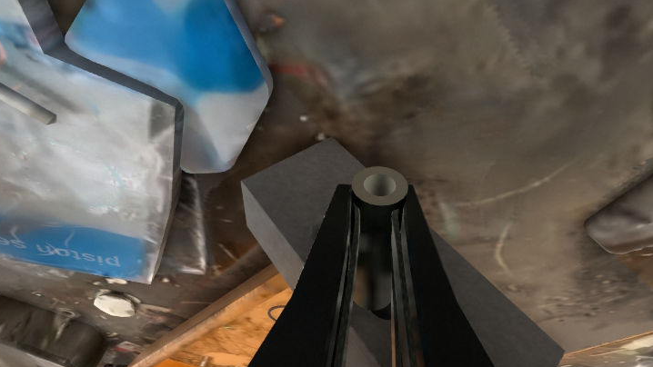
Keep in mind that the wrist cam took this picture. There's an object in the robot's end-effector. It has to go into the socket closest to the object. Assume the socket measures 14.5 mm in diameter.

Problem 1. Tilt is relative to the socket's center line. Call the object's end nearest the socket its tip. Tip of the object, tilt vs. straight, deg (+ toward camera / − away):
6°
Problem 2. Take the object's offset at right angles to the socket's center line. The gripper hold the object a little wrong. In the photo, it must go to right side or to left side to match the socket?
Right side
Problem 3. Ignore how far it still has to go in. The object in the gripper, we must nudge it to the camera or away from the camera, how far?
Away from the camera, 6.1 mm.
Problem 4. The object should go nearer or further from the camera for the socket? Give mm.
Further, 6.1 mm.
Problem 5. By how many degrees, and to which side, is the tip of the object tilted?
7° to the right
